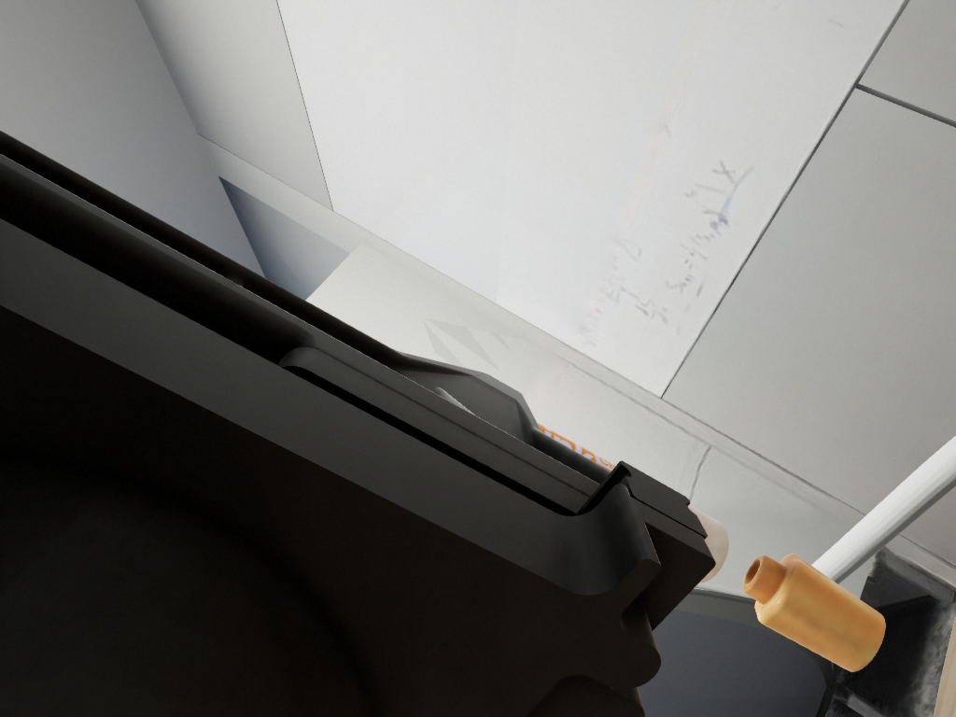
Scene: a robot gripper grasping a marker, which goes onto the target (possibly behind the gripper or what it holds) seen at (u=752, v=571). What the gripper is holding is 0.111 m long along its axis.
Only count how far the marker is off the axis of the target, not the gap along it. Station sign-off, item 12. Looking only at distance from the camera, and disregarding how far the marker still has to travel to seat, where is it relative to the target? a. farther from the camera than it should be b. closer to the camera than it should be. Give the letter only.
a
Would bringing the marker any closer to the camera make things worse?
No
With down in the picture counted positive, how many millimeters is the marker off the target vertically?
2.1 mm
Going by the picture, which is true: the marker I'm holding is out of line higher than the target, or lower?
lower
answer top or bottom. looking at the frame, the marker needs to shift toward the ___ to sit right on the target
top
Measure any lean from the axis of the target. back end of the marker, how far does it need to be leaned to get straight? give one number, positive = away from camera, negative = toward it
+29°
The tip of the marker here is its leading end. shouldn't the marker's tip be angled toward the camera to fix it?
yes
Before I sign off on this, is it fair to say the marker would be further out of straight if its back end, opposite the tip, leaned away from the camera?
No
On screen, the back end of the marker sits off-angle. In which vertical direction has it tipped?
Down
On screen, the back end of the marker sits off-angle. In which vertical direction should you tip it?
Up
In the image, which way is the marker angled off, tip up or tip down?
Tip up
